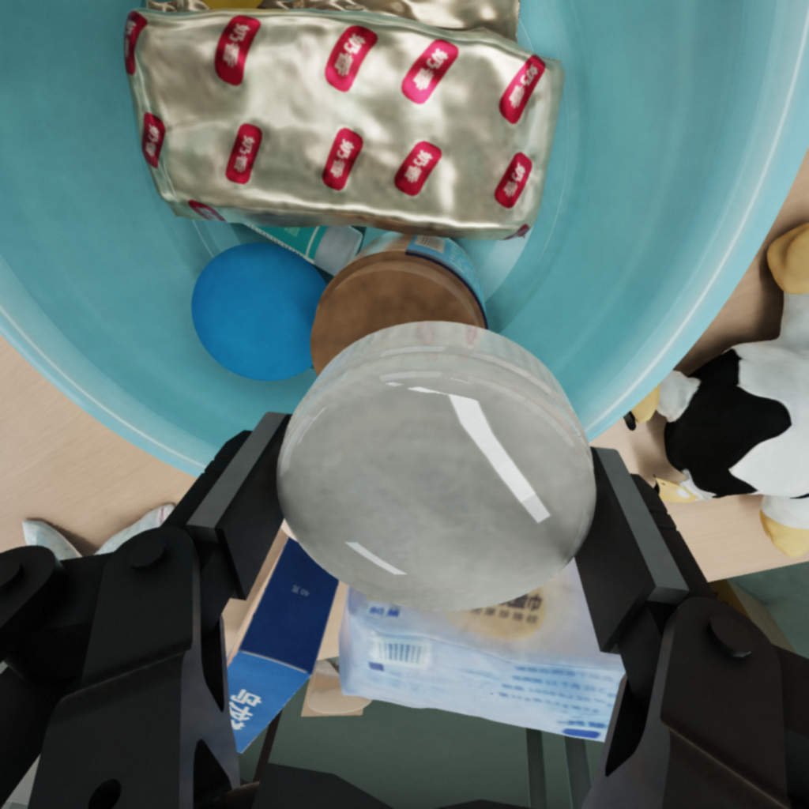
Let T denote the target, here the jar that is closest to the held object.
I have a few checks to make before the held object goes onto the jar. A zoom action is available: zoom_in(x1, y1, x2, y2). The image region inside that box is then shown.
zoom_in(220, 250, 670, 700)
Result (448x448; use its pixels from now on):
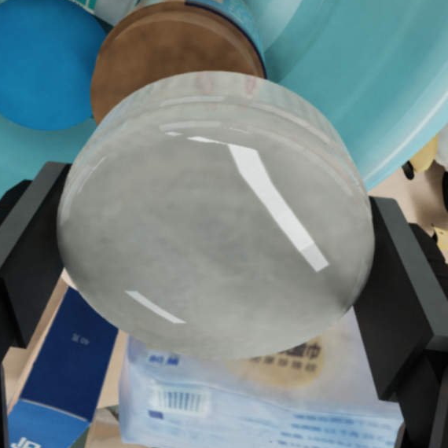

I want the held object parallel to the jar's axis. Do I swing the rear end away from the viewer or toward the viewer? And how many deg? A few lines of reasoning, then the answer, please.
Leading end at [213, 199]
20 mm back along its center line: [208, 254]
If it were straight, that would be at [207, 257]
The difference has a component of 3.0 px toward the viewer
At about 3.22 px/mm, that's 3.0 / 3.22 = 0.9 mm
Its rear end leans asin(0.9 / 20) = 3° that way, so its leading end points away from the viewer
Answer: 3 deg away

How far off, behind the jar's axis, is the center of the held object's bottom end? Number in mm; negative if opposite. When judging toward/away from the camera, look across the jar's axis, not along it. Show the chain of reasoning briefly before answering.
Leading end at [213, 199], jar at [173, 108]
Gap along the axis ≈ 46.1 mm
Pushed straight on, it lands at [220, 118]
Its miss has a component of 0.9 px away from the viewer
Scale that way ≈ 2.48 px/mm
Offset = 0.9 / 2.48 = 0.4 mm
Answer: 0.4
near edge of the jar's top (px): [188, 21]
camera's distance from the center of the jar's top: 14.2 cm
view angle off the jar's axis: 27 deg
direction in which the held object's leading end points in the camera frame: [0.12, -0.50, 0.86]
